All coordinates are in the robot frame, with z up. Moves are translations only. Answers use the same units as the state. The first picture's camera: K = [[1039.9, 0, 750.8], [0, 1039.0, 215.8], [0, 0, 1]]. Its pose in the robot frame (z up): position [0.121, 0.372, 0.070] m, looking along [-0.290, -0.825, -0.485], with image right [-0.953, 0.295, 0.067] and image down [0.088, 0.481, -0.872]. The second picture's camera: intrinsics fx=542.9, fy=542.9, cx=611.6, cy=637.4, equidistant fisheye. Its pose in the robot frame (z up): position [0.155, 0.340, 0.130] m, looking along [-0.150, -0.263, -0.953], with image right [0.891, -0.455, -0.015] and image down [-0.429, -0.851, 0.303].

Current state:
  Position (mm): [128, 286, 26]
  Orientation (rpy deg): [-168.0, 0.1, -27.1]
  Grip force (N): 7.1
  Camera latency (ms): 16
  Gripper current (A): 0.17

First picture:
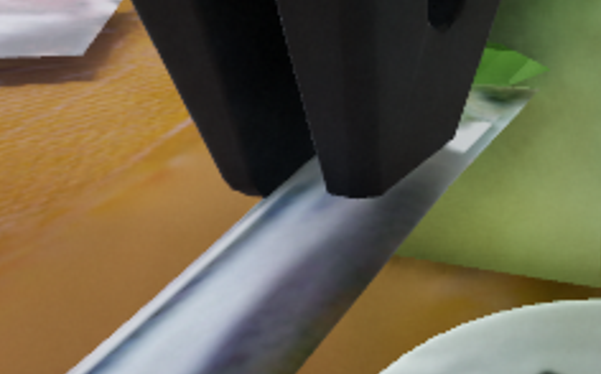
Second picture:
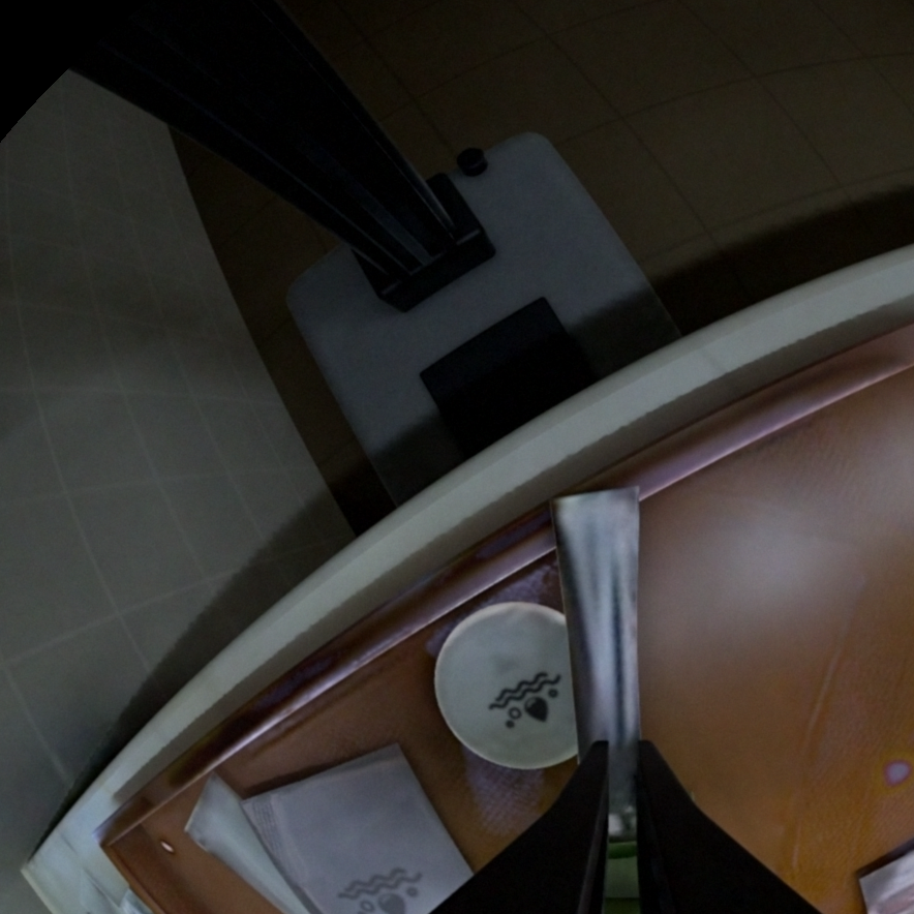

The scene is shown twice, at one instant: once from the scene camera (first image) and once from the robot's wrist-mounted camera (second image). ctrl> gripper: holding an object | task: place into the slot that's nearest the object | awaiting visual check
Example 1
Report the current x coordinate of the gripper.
128 mm
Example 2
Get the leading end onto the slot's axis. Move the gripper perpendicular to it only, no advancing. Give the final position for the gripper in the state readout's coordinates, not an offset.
[128, 286, 28]
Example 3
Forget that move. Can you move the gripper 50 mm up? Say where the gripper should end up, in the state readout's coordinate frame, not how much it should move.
[128, 286, 76]
